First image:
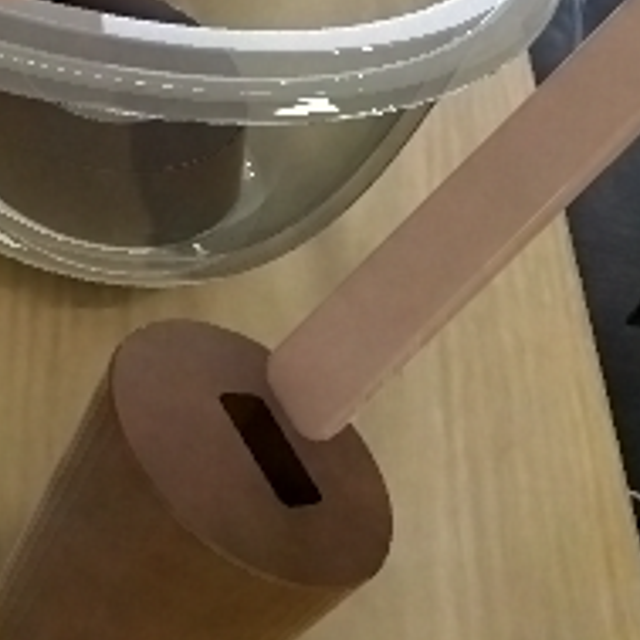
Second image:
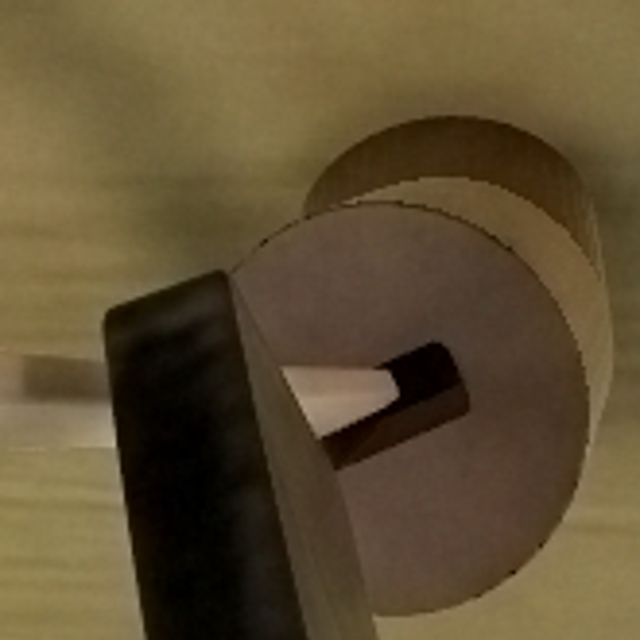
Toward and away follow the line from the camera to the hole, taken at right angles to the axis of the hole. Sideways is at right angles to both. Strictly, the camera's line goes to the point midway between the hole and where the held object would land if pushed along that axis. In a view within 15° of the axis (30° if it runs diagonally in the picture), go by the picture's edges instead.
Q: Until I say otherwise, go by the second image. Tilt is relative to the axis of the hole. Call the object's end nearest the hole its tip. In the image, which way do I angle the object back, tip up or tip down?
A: Tip up
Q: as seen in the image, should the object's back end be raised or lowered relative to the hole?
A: it should be lowered.
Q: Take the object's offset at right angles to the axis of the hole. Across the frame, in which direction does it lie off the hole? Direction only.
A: left
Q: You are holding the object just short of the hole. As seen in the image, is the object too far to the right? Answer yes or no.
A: No
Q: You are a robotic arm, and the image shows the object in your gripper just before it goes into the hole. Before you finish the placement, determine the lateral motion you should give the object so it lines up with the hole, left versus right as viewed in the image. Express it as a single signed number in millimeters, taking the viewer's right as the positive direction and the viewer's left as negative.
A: +3.0 mm
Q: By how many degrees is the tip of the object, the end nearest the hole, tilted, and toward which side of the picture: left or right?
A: 3° to the right
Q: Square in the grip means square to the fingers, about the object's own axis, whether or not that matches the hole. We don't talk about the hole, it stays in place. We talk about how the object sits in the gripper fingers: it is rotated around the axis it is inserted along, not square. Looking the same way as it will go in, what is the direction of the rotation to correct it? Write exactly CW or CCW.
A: CW
